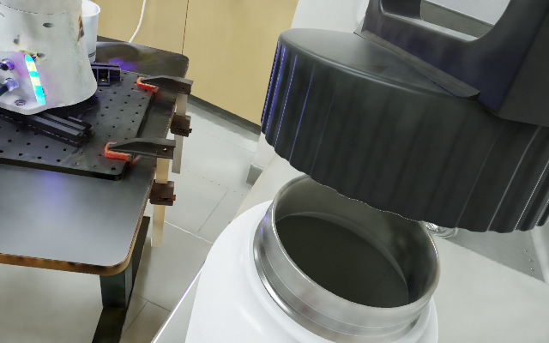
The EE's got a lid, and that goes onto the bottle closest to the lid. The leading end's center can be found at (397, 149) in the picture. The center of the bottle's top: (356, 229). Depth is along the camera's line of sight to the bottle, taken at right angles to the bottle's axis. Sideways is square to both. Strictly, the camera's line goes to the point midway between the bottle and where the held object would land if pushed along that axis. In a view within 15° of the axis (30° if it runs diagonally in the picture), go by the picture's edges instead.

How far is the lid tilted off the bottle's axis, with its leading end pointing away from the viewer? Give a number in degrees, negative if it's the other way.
-10

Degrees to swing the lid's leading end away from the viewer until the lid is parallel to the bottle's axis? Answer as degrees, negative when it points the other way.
10

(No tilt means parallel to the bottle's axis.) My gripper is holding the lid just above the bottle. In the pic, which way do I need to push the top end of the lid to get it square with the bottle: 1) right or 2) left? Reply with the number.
1

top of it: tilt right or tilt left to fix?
right

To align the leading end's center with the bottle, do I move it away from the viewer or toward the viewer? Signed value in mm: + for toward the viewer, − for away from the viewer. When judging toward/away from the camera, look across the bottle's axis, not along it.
-8.6

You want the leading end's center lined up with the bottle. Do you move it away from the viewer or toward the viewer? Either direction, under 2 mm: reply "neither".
away

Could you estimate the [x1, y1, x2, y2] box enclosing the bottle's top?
[271, 170, 442, 312]

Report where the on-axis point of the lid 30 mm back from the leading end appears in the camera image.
(443, 23)

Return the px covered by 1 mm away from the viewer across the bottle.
2.0

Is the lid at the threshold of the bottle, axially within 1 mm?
no

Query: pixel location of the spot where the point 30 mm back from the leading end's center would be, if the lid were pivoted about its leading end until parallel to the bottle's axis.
(463, 33)

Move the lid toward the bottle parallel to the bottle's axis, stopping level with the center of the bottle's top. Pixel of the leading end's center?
(343, 243)
